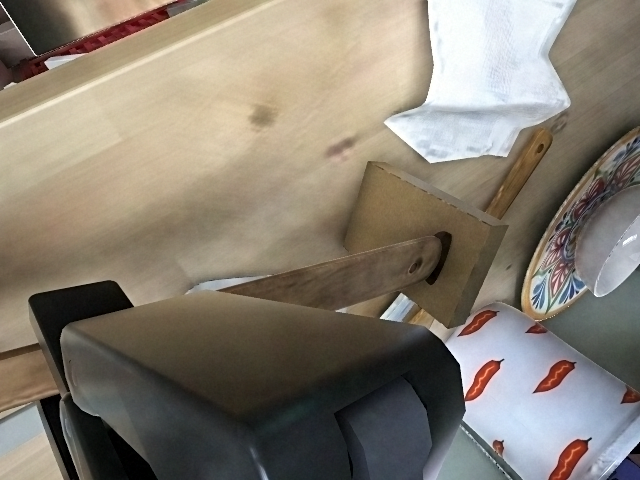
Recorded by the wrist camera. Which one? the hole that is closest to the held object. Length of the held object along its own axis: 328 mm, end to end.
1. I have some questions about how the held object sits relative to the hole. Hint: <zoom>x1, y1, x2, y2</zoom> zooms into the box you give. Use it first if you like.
<zoom>260, 110, 530, 380</zoom>
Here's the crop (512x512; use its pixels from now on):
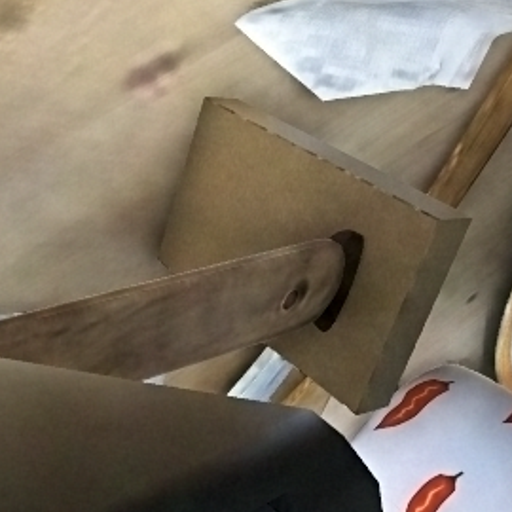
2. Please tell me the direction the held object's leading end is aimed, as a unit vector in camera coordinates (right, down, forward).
[0.72, -0.13, 0.68]
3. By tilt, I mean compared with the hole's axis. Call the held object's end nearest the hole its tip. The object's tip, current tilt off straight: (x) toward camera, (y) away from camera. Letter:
y
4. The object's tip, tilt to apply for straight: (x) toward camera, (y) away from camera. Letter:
x
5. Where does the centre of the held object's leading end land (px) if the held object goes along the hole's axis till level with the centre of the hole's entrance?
[332, 275]
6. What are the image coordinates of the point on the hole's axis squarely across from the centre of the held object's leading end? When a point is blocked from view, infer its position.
[324, 278]
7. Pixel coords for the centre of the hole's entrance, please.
[331, 277]
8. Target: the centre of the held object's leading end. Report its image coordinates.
[325, 276]
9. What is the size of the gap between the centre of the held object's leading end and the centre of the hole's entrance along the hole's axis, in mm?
2.9 mm
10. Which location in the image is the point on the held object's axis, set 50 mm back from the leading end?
[213, 307]
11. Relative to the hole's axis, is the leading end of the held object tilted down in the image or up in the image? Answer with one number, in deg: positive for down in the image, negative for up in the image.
-4
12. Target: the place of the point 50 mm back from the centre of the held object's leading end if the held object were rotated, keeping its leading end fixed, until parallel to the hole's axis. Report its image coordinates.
[197, 293]
